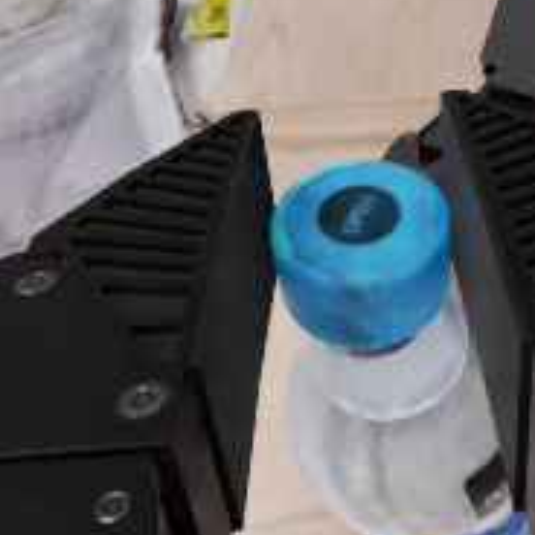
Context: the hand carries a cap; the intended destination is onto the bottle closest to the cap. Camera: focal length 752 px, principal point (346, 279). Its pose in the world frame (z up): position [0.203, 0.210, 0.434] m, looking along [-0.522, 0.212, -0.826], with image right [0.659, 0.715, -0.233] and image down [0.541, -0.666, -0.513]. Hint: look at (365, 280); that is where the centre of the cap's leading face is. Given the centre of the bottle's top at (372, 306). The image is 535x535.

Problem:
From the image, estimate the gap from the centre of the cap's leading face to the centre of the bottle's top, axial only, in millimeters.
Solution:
8.4

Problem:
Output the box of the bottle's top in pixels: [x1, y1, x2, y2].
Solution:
[309, 251, 436, 366]

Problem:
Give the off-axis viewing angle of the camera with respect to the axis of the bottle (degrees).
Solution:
31.6

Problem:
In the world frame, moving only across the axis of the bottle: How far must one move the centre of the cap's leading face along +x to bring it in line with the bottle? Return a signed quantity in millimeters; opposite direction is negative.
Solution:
0.2

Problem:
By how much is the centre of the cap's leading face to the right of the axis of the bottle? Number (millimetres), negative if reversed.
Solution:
0.8

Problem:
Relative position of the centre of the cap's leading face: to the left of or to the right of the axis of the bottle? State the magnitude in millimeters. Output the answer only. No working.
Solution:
0.8 mm right

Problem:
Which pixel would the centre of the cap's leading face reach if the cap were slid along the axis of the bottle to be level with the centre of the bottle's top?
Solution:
(374, 302)

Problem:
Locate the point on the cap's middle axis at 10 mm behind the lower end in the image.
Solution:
(361, 243)

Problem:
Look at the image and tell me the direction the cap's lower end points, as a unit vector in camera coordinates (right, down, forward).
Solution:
[0.09, 0.65, 0.76]

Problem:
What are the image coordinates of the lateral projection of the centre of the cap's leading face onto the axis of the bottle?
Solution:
(362, 284)

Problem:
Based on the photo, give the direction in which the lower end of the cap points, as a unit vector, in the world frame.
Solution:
[0.01, -0.21, -0.98]

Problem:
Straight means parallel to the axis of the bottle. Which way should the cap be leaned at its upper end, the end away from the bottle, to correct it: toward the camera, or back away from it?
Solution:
Toward the camera

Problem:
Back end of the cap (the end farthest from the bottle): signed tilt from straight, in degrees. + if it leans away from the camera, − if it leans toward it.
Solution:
5.7°

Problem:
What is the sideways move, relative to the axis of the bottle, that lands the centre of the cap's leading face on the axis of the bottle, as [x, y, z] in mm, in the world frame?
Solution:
[0.2, -0.9, 0.0]

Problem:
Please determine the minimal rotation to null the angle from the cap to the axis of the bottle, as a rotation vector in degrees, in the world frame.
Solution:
[12, 1, 0]
